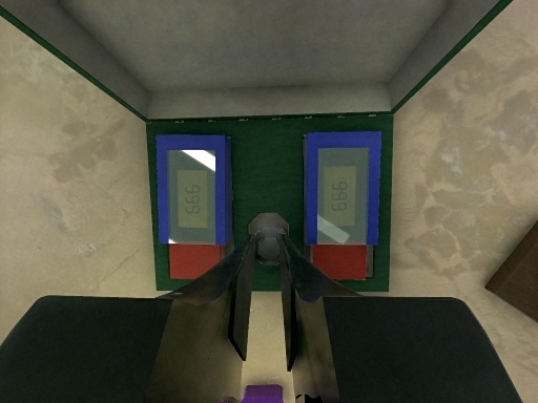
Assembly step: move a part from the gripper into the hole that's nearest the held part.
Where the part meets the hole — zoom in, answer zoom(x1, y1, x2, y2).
zoom(210, 180, 320, 290)
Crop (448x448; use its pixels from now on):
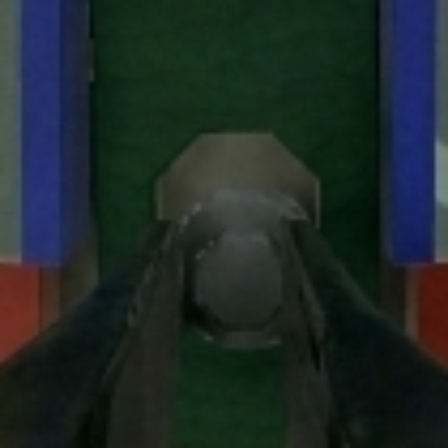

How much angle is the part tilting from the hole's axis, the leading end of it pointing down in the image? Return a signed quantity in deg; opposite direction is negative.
+9

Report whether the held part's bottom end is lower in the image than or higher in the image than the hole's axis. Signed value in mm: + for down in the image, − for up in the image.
+7.1

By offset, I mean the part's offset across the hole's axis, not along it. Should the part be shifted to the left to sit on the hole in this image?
Yes

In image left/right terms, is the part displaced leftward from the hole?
No
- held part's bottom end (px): x=247, y=259
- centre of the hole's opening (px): x=236, y=215
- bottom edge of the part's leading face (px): x=246, y=336
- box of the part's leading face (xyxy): [173, 184, 321, 335]
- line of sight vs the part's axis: 7°
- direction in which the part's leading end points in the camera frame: [0.03, 0.07, 1.00]
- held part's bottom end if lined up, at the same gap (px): x=235, y=219
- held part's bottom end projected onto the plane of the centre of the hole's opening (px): x=247, y=255
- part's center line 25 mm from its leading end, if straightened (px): x=240, y=305
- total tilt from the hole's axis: 9°
